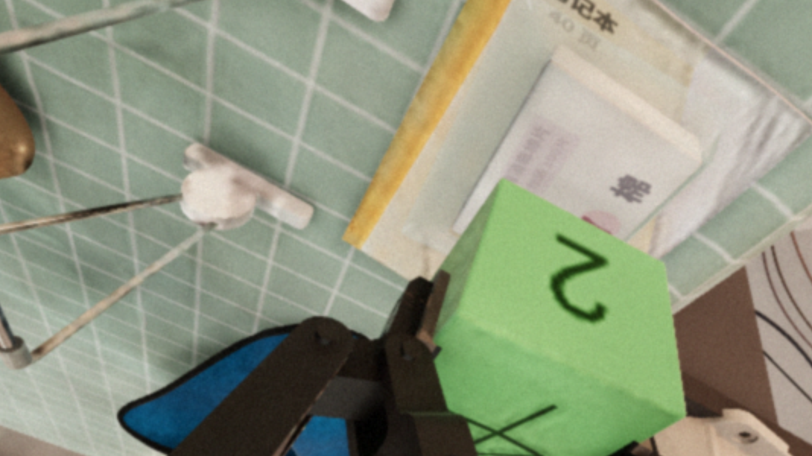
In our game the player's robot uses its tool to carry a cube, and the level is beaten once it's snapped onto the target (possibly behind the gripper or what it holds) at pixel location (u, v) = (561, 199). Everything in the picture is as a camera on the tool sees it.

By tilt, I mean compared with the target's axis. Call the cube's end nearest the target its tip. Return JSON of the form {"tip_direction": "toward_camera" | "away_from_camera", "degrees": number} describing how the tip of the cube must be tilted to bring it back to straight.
{"tip_direction": "toward_camera", "degrees": 5.0}

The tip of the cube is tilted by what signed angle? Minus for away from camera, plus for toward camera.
-5.0°

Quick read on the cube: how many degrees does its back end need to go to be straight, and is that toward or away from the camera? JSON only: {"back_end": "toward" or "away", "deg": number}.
{"back_end": "away", "deg": 5.0}

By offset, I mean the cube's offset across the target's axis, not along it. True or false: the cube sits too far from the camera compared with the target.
True

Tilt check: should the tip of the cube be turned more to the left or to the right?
right

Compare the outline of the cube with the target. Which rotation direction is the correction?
Counterclockwise

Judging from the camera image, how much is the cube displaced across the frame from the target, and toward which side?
4 mm toward the left

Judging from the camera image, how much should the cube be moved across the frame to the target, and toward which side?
4 mm toward the right
